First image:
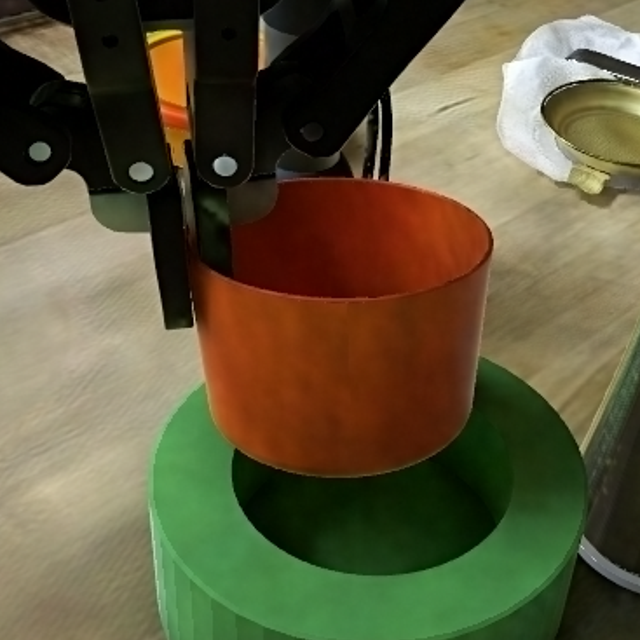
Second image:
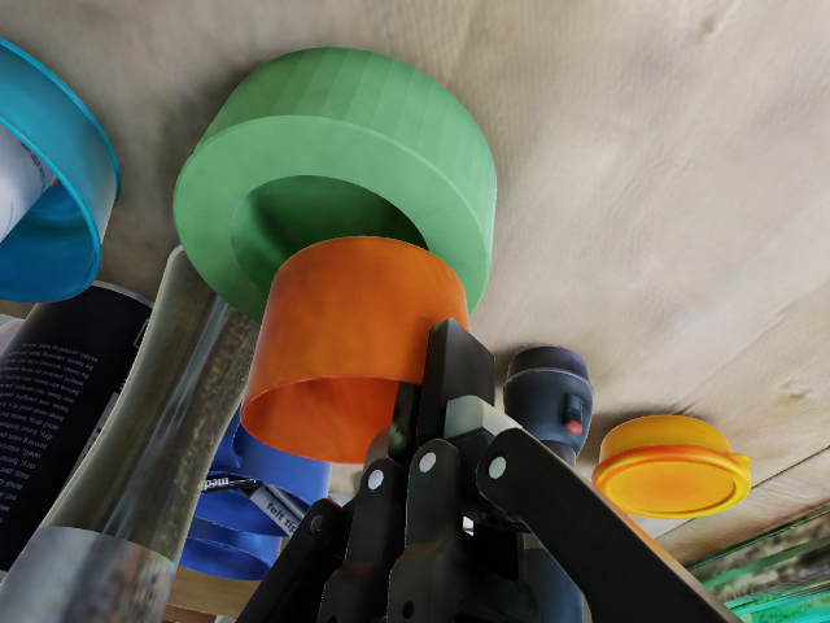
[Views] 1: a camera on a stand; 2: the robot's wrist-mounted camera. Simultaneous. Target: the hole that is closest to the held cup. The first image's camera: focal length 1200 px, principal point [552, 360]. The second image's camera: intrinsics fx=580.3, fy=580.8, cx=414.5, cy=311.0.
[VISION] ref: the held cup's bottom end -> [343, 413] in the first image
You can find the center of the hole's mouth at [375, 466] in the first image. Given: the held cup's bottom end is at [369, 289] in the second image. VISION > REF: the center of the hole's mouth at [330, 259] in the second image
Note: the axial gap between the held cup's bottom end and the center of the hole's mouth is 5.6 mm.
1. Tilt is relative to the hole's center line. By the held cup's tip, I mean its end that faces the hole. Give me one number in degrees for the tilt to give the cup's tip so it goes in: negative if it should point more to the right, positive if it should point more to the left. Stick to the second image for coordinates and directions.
-10°

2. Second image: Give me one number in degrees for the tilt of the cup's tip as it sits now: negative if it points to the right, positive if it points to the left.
+10°

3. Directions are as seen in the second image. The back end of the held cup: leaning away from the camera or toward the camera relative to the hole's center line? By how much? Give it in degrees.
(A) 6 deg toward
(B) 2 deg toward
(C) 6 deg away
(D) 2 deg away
C

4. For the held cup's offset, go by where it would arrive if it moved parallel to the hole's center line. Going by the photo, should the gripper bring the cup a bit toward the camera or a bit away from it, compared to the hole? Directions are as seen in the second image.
A bit toward the camera, 2.8 mm.

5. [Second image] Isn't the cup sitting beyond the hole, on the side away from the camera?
Yes

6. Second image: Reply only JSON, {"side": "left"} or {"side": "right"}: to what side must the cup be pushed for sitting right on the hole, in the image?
{"side": "left"}

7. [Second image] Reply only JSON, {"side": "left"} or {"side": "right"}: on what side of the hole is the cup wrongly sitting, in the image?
{"side": "right"}
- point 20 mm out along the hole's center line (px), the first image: [380, 408]
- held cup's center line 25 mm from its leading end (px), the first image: [343, 327]
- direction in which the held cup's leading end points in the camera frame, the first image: [-0.08, 0.87, 0.49]
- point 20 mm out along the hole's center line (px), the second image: [316, 302]
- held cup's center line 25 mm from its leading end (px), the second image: [365, 353]
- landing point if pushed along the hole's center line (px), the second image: [372, 278]
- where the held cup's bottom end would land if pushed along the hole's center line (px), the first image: [342, 428]

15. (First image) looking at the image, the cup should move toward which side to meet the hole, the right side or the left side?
the right side
